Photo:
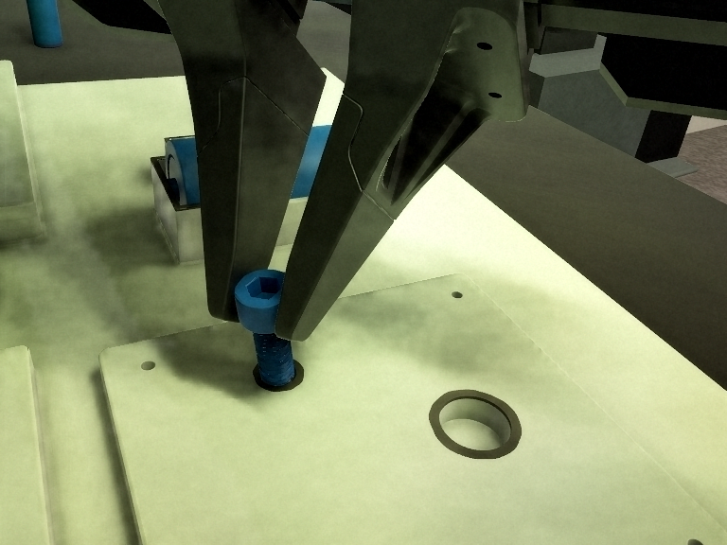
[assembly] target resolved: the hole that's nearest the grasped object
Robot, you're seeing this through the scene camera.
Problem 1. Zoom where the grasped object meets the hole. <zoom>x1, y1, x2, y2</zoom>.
<zoom>170, 260, 330, 420</zoom>
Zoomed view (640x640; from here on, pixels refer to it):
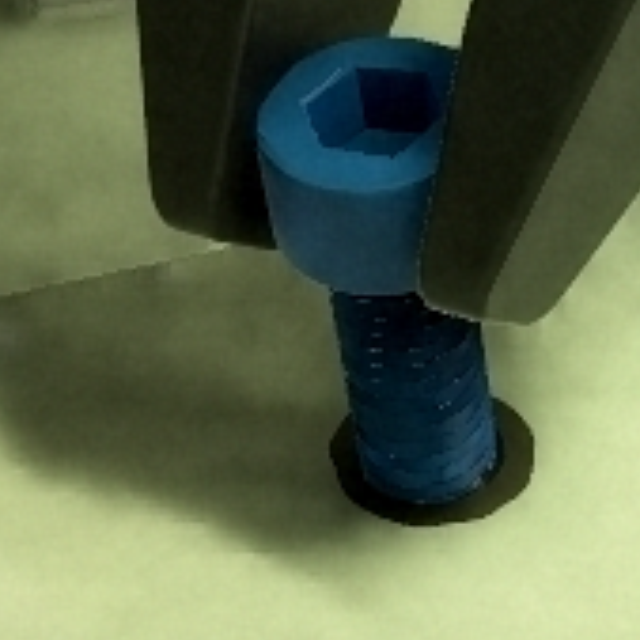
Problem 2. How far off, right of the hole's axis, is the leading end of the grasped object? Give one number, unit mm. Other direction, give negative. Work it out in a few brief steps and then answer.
Bottom at [429, 456], hole at [434, 451]
Gap along the axis ≈ 2.0 mm
Pushed straight in, it lands at [428, 480]
Its miss has a component of 4.8 px left
Scale that way ≈ 16.37 px/mm
Offset = 4.8 / 16.37 = 0.3 mm
=> -0.3
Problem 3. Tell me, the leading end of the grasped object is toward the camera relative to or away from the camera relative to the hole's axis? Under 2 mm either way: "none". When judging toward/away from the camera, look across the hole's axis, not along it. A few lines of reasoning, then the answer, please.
Bottom at [429, 456], hole at [434, 451]
Gap along the axis ≈ 2.0 mm
Pushed straight in, it lands at [428, 480]
Its miss has a component of 29.1 px toward the camera
Scale that way ≈ 11.29 px/mm
Offset = 29.1 / 11.29 = 2.6 mm
=> Toward
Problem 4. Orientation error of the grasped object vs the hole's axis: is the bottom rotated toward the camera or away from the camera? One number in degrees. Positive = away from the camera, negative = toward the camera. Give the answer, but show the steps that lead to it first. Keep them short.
Bottom at [429, 456]
20 mm back along its center line: [391, 218]
If it were straight, that would be at [435, 195]
The difference has a component of 20.4 px toward the camera
At about 10.95 px/mm, that's 20.4 / 10.95 = 1.9 mm
Its top leans asin(1.9 / 20) = 5° that way, so its bottom points away from the camera
=> +5
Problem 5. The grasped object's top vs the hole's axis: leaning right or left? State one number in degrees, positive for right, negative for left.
-7
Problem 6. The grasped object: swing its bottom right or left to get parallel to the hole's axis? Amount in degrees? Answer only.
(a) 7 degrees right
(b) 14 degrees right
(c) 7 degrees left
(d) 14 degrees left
c
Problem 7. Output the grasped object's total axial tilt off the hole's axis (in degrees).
9 degrees
